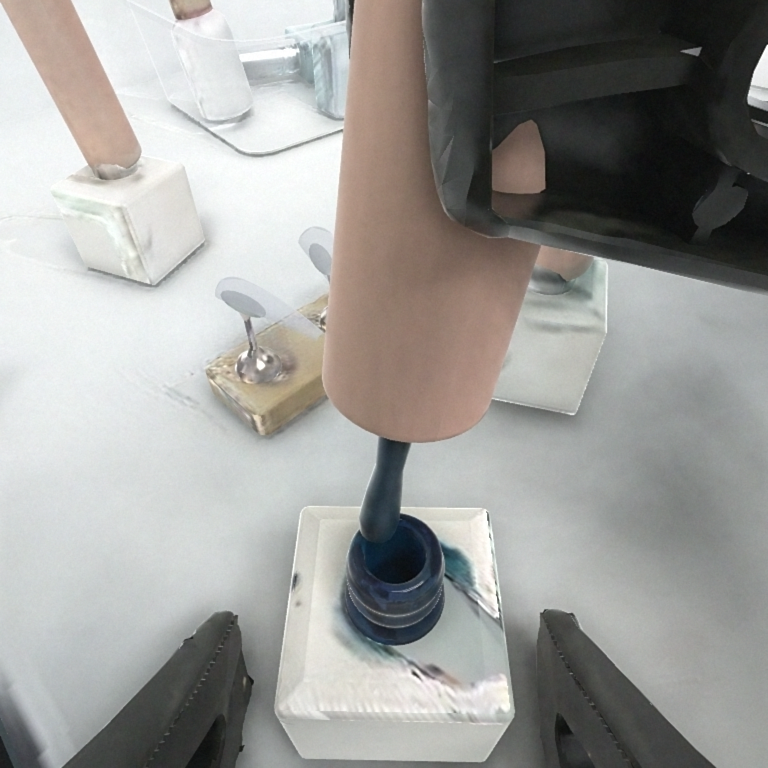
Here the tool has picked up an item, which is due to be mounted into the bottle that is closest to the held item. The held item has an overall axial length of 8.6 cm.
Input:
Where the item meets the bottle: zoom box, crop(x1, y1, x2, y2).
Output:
crop(280, 320, 560, 600)
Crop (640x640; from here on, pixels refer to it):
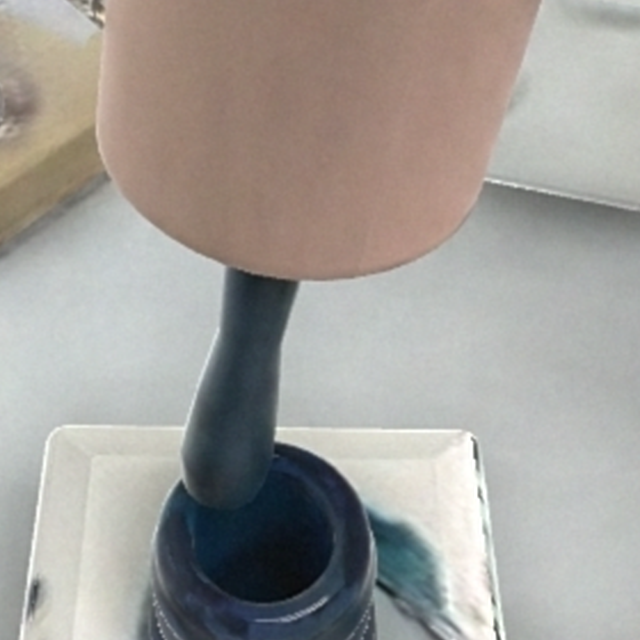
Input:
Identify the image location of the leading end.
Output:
[220, 484]
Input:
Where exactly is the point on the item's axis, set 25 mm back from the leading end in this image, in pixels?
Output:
[289, 138]
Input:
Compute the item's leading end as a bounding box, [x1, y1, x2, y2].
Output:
[179, 449, 260, 521]
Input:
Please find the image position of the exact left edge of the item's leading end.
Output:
[178, 482]
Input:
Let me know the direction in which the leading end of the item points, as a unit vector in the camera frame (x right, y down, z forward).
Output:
[-0.12, 0.73, 0.67]
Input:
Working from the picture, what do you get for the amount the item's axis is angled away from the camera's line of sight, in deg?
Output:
33°
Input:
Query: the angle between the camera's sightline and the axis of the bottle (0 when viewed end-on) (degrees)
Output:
26°
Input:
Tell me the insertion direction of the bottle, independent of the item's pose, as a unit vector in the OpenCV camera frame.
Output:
[0.01, 0.68, 0.73]
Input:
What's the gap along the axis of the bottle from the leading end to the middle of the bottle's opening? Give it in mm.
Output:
1.1 mm
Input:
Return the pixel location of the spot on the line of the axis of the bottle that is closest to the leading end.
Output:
[263, 518]
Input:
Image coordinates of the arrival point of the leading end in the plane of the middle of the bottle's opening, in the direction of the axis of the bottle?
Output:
[220, 494]
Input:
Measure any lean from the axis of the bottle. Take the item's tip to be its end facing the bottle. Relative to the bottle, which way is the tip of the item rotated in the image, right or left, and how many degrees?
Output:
Left, 7 degrees
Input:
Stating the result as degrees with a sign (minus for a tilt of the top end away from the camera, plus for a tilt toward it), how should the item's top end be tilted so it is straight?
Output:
+4°
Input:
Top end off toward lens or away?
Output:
away
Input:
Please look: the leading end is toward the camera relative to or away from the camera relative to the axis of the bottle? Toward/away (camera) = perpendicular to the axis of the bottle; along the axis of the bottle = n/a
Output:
away
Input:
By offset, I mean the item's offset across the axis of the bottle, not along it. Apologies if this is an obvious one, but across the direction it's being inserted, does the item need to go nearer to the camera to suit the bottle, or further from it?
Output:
nearer
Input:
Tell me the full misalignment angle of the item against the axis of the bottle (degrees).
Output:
9°
